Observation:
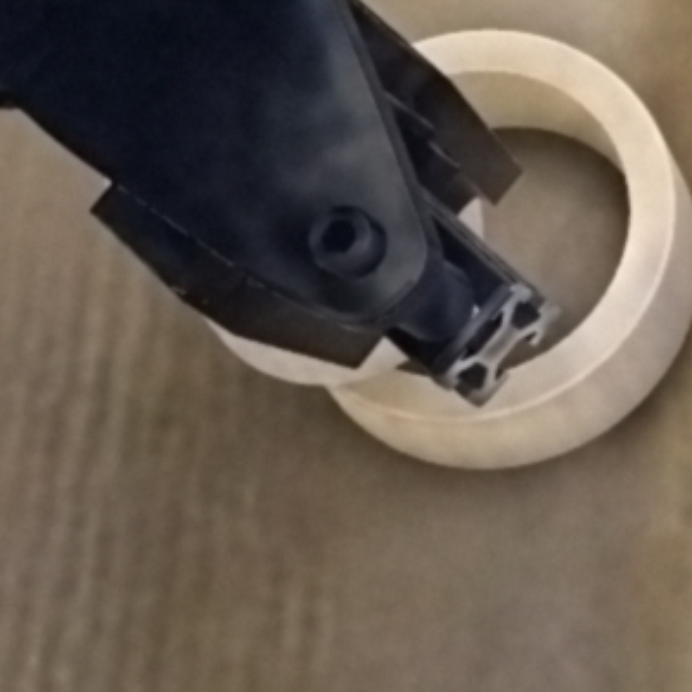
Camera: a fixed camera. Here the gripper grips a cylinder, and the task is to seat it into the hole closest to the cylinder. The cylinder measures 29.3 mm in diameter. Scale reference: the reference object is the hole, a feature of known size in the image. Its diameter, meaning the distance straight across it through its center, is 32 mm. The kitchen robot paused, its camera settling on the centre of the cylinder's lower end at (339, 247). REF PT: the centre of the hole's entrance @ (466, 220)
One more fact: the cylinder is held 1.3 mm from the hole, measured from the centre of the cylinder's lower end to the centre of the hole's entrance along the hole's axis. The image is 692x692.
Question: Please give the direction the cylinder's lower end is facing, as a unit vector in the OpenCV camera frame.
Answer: [0.21, 0.42, 0.88]
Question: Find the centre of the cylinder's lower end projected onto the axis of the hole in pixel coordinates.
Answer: (463, 215)
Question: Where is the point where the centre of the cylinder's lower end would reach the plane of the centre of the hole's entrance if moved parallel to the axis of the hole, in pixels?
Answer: (343, 251)
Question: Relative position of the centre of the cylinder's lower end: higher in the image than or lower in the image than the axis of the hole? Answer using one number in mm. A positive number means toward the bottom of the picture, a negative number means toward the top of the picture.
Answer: 2.3
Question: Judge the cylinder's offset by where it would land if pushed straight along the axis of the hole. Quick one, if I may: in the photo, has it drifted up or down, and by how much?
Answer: Down, 2.3 mm
